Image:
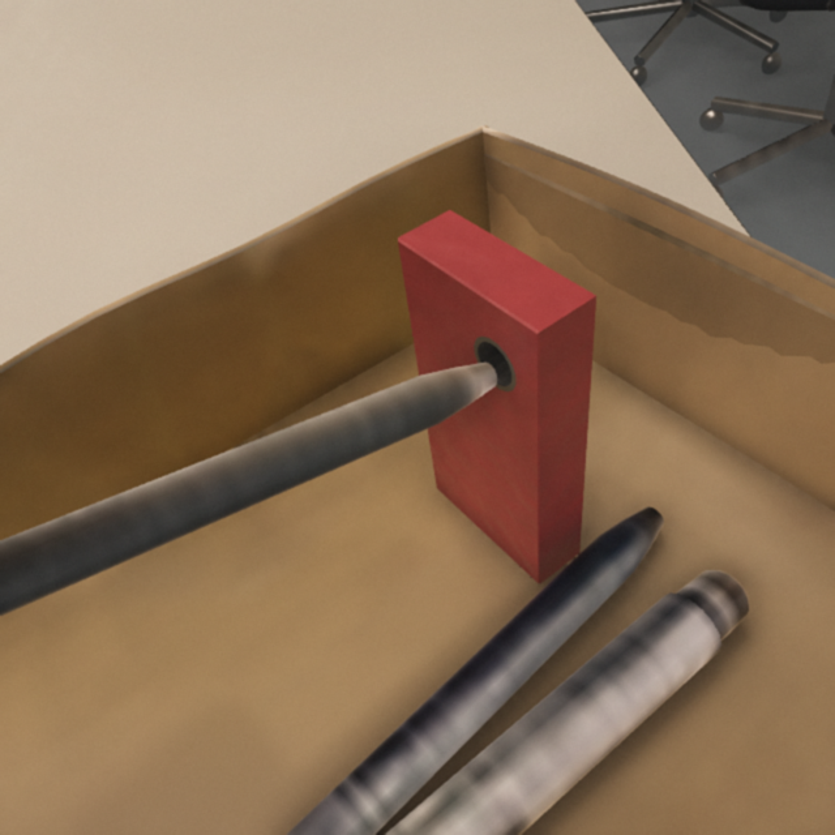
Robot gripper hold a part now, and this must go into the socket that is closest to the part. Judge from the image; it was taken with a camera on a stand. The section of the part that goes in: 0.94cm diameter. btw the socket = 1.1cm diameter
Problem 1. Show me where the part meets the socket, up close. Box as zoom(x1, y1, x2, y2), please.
zoom(360, 300, 520, 460)
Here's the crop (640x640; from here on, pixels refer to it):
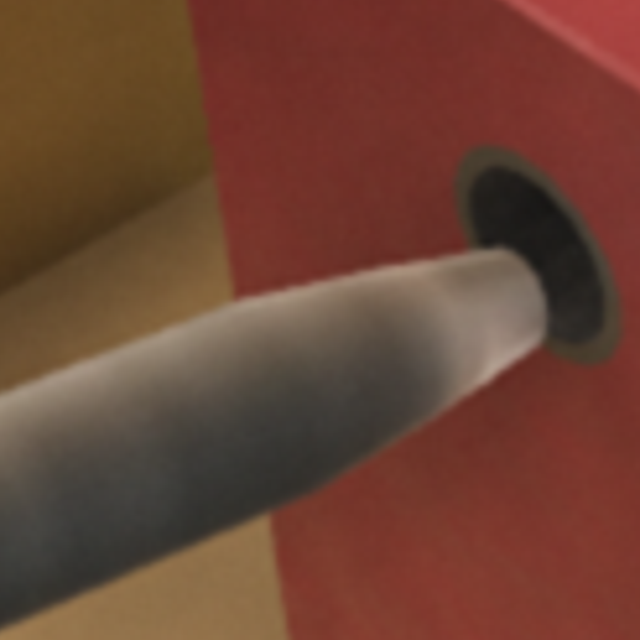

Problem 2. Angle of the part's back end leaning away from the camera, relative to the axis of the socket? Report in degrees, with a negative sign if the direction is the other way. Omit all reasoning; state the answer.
-10

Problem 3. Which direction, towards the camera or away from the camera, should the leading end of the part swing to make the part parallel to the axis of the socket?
Towards

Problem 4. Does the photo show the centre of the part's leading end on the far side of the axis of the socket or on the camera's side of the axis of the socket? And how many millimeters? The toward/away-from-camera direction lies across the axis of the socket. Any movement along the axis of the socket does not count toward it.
Far side, 2 mm

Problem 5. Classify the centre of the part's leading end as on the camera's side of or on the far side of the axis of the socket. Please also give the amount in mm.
Far side, 2 mm

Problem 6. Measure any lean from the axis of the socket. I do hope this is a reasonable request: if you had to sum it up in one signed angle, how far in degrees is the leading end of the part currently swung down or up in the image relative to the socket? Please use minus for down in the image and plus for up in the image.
-8°

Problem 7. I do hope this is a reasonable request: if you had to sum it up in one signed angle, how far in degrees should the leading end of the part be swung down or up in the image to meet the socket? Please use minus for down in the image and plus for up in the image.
+8°
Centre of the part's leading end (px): (512, 298)
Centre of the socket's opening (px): (536, 256)
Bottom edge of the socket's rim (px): (592, 343)
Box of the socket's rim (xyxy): [469, 164, 605, 346]
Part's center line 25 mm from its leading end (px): (141, 452)
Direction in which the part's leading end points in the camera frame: [0.80, -0.34, 0.50]
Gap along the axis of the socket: 2 mm
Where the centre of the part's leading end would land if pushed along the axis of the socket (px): (535, 284)
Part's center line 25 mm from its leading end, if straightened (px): (148, 533)
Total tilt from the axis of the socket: 13 deg
